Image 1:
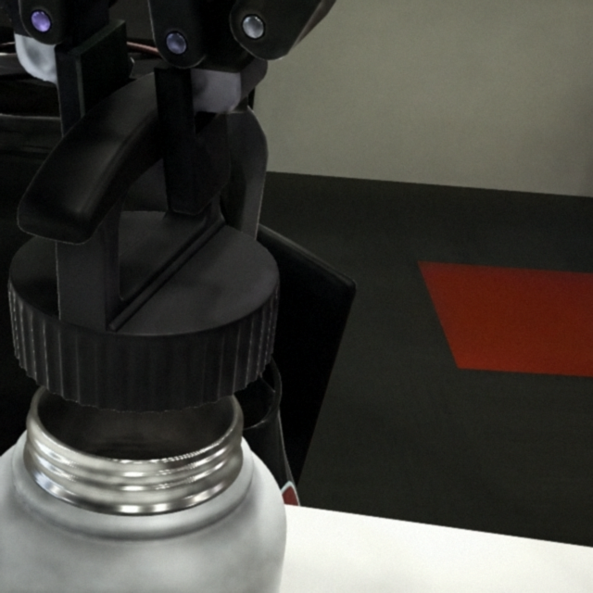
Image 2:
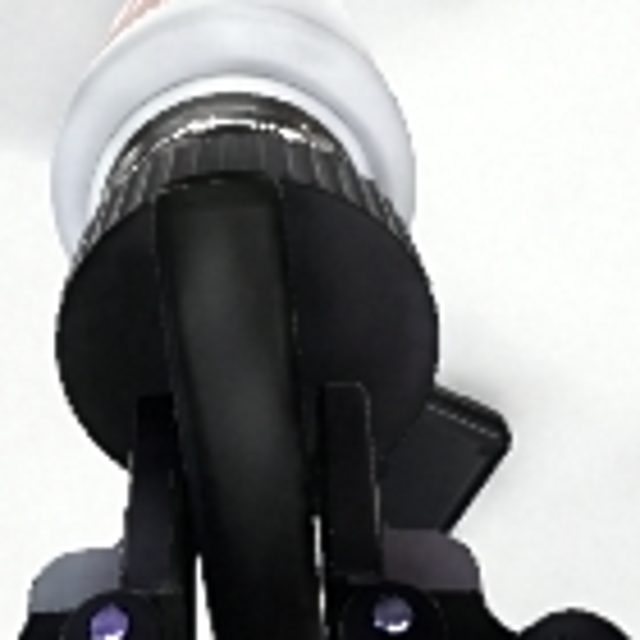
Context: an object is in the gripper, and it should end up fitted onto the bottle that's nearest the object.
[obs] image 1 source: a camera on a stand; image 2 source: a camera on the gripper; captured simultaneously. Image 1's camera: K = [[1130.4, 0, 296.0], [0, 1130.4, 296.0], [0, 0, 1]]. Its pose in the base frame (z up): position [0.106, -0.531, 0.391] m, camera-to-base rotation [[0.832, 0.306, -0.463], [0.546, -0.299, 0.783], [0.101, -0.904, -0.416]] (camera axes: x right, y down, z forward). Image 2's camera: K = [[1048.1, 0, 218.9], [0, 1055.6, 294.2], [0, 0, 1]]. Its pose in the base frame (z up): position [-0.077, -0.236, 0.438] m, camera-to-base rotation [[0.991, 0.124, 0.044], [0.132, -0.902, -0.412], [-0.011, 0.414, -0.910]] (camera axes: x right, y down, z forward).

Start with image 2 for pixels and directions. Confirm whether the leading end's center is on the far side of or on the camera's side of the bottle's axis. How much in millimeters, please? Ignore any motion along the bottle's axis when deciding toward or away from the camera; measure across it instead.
1 mm to the far side

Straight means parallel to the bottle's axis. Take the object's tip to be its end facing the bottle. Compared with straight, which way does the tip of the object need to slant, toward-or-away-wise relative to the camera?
Away from the camera
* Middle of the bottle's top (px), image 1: (136, 404)
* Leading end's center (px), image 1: (145, 340)
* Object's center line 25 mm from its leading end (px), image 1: (146, 257)
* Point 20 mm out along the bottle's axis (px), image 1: (139, 340)
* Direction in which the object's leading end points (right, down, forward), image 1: [-0.07, 0.87, 0.48]
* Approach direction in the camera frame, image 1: [-0.10, 0.90, 0.42]
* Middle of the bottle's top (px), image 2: (232, 250)
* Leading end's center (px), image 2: (245, 297)
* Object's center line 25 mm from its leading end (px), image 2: (247, 366)
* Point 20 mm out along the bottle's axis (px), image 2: (232, 289)
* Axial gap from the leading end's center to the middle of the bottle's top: 21 mm
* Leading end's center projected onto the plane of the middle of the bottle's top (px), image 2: (244, 255)
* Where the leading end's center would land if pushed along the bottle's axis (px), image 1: (142, 409)

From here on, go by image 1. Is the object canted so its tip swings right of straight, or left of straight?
Right

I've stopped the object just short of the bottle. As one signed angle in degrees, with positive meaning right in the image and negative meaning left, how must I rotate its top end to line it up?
2°
